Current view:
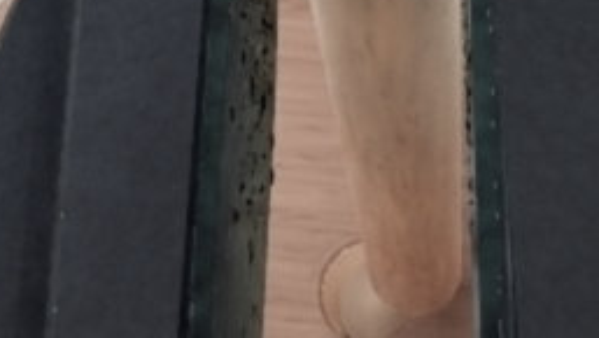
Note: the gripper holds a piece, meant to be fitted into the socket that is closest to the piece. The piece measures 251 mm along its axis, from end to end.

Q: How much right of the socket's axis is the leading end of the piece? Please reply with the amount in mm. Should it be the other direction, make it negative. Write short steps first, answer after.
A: Leading end at [415, 268], socket at [366, 289]
Gap along the axis ≈ 5.9 mm
Pushed straight in, it lands at [425, 277]
Its miss has a component of 59.1 px right
Scale that way ≈ 7.38 px/mm
Offset = 59.1 / 7.38 = 8.0 mm
Answer: 8.0

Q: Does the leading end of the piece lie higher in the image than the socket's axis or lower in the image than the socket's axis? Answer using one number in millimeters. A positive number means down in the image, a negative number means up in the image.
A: -1.1

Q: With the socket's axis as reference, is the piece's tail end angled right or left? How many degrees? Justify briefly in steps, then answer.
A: Leading end at [415, 268]
50 mm back along its center line: [404, 173]
If it were straight, that would be at [309, 174]
The difference has a component of 92.6 px right
At about 9.08 px/mm, that's 92.6 / 9.08 = 10.2 mm
Its tail end leans asin(10.2 / 50) = 12° that way, so its leading end points left
Answer: Right, 12°
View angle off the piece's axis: 11°
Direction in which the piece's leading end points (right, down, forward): [0.06, 0.47, 0.88]
